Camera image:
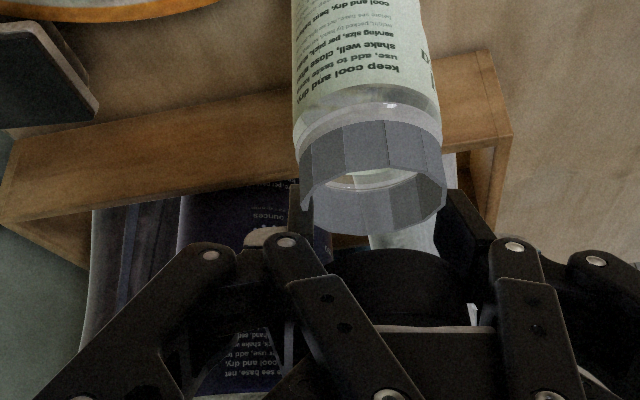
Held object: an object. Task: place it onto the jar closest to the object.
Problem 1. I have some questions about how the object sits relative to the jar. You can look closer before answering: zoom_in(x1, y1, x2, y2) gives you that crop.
zoom_in(220, 60, 480, 320)
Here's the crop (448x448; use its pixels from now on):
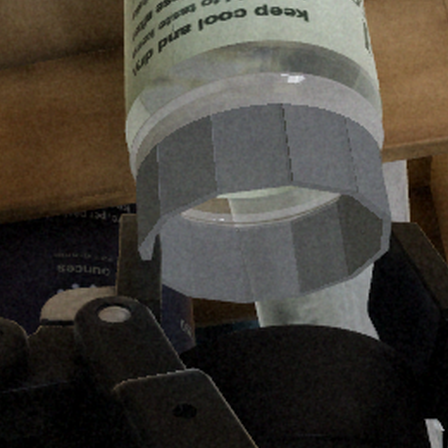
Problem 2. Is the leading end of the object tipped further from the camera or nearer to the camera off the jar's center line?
Further
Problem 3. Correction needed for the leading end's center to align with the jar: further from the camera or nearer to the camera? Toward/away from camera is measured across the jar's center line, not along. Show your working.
Leading end at (278, 401), jar at (266, 249)
Gap along the axis ≈ 20.2 mm
Pushed straight on, it lands at (267, 299)
Its miss has a component of 49.4 px further from the camera
Scale that way ≈ 2.43 px/mm
Offset = 49.4 / 2.43 = 20.3 mm
Answer: Nearer
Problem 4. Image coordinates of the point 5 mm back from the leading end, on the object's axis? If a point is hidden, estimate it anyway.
(281, 426)
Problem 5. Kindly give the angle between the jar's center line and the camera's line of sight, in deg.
62°
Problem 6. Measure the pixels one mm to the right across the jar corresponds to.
5.9
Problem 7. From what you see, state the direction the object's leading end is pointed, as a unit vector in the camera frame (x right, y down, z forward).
[-0.02, -0.76, 0.65]
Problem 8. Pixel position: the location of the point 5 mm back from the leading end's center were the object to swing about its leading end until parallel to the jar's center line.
(281, 429)
